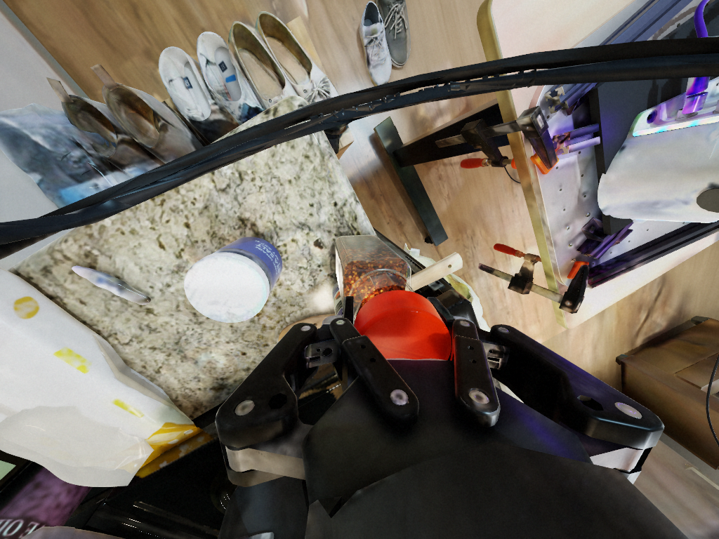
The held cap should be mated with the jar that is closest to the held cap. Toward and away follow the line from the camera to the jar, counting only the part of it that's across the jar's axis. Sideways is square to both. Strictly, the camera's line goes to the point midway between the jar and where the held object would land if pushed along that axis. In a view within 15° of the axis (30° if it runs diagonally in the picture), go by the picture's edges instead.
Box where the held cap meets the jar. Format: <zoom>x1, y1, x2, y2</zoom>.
<zoom>340, 270, 470, 400</zoom>
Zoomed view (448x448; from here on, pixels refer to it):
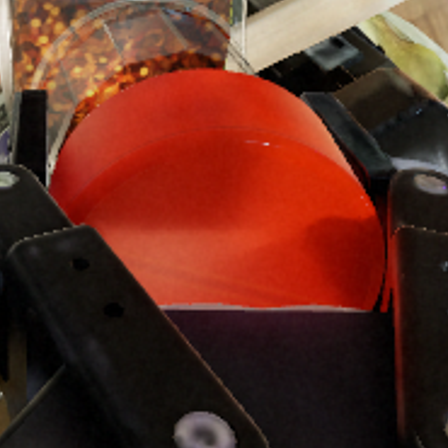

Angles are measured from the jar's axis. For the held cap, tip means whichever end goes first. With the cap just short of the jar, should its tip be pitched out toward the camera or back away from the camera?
Out toward the camera

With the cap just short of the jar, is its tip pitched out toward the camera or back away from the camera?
Back away from the camera

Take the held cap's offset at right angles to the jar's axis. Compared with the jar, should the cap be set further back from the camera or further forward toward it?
Further forward

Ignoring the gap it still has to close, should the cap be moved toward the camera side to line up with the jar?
Yes

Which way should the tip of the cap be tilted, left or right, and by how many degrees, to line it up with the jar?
Left, 8.7 degrees

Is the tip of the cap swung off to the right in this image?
Yes.

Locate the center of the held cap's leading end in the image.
(194, 199)

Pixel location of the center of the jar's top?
(169, 154)

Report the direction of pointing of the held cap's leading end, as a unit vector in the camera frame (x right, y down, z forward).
[0.00, -0.36, 0.93]

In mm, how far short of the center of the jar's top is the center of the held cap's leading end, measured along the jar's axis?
12 mm

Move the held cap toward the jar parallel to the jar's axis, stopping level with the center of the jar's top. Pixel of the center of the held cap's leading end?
(174, 163)
